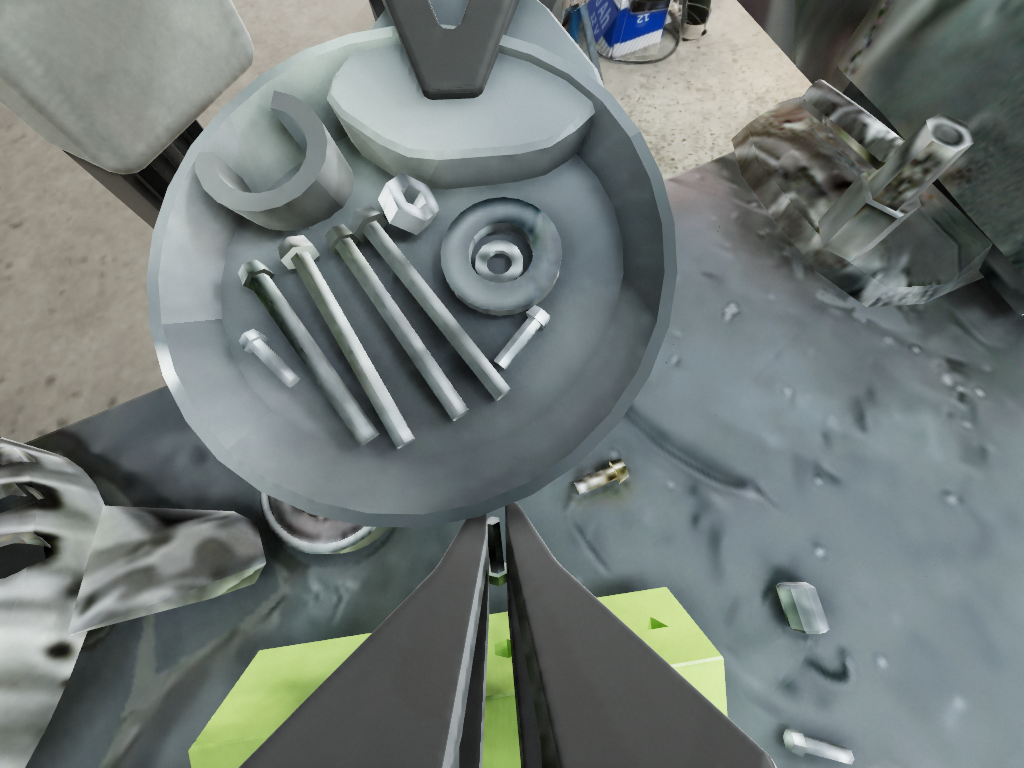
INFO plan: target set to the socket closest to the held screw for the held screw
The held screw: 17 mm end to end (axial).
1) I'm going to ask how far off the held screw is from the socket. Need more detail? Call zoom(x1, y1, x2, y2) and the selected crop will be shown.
zoom(410, 480, 630, 700)
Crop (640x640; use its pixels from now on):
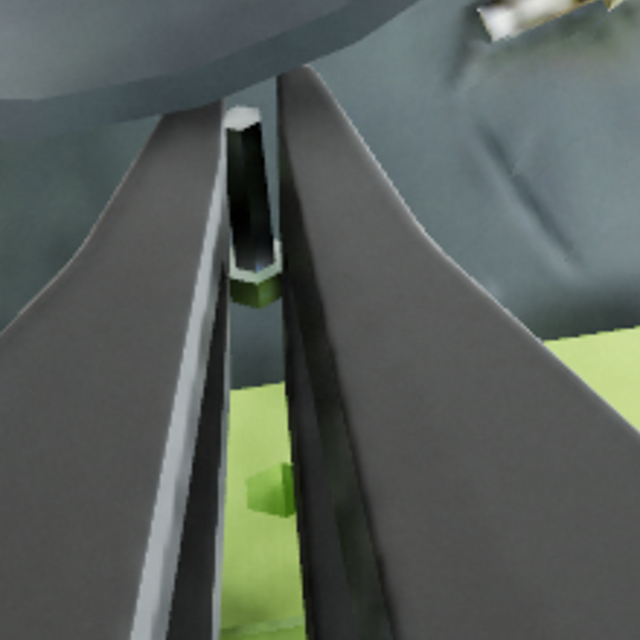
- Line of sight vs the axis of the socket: 54 degrees
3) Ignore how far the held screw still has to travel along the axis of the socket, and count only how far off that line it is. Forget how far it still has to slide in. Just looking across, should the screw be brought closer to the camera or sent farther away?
farther away
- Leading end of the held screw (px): (258, 288)
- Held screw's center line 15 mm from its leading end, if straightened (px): (239, 122)
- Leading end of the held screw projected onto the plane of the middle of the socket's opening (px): (282, 495)
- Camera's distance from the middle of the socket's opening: 13.2 cm
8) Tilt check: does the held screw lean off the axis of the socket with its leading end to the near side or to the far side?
Far side
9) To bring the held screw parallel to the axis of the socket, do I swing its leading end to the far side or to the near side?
Near side
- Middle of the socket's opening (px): (283, 489)
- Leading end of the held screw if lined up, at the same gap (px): (259, 283)
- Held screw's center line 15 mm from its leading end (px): (241, 134)
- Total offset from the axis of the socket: 1 mm
